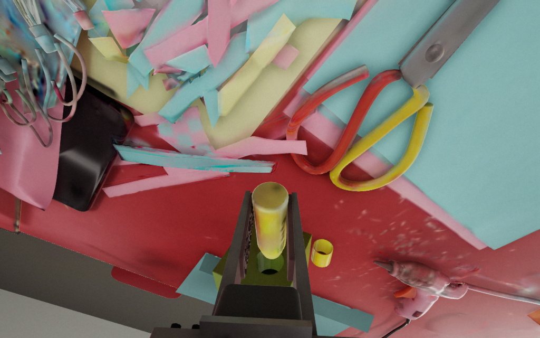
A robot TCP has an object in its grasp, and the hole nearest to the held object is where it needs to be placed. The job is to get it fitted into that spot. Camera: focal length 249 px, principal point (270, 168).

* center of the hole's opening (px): (269, 261)
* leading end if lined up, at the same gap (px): (268, 245)
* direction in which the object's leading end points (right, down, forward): [0.02, 0.67, 0.74]
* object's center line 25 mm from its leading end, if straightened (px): (271, 231)
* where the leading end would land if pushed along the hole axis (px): (272, 265)
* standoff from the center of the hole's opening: 23.7 mm
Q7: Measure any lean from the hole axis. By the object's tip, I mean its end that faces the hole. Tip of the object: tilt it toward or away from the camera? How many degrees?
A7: Toward, 11°
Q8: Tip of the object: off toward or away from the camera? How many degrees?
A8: Away, 11°
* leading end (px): (271, 249)
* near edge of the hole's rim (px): (269, 274)
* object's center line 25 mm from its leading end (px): (271, 236)
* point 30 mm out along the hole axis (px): (268, 241)
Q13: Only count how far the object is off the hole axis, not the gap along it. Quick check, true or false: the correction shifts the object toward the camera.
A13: False
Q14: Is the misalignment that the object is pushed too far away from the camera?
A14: No
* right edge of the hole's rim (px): (283, 260)
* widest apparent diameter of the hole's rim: 29 px
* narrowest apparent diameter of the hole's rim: 26 px
